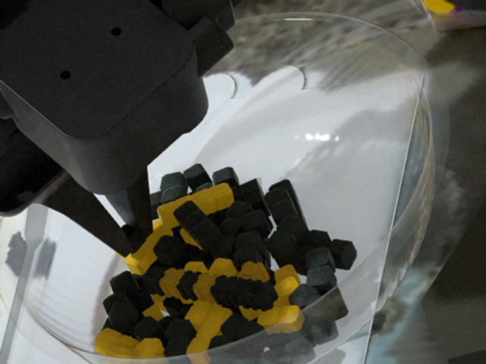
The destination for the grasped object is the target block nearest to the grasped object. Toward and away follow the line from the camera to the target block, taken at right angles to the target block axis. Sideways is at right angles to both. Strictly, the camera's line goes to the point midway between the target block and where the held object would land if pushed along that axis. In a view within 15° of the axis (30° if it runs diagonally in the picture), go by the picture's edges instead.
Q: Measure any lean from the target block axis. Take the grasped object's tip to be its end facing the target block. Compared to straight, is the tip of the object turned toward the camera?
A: Yes
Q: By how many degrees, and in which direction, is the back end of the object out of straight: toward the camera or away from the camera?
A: 8°, away from the camera
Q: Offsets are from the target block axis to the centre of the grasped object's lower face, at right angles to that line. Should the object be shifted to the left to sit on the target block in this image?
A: No
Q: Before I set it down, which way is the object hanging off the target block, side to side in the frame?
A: Left
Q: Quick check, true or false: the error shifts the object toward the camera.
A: True
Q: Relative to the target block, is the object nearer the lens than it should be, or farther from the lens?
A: Nearer
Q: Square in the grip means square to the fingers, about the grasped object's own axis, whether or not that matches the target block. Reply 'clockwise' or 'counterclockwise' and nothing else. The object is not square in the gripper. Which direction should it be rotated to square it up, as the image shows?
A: clockwise
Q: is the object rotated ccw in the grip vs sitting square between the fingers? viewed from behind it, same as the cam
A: yes
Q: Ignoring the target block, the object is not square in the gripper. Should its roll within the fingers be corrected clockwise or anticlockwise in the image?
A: Clockwise
